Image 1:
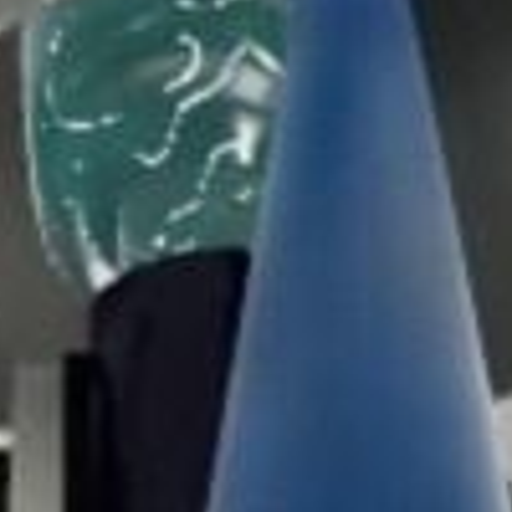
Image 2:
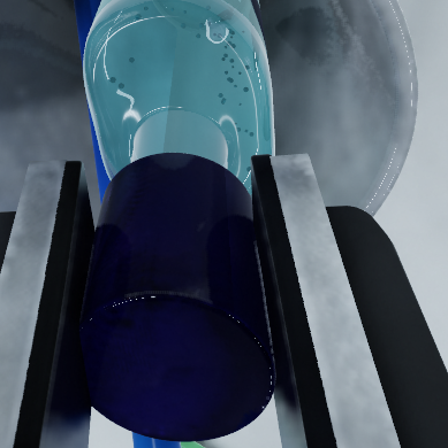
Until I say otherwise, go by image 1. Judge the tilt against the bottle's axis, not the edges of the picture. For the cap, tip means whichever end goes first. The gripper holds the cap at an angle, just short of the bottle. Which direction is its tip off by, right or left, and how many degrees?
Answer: Right, 2 degrees
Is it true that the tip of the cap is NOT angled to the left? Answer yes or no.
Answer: yes
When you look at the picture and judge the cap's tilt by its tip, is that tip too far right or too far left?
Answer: The tip is too far right.
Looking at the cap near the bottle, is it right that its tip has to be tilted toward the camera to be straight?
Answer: No
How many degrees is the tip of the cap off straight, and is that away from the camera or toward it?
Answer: 4°, toward the camera
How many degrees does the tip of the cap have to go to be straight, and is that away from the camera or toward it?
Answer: 4°, away from the camera
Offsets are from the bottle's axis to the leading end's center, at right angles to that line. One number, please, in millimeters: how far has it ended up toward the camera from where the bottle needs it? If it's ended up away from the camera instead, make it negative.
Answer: +1.9 mm
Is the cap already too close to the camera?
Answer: Yes
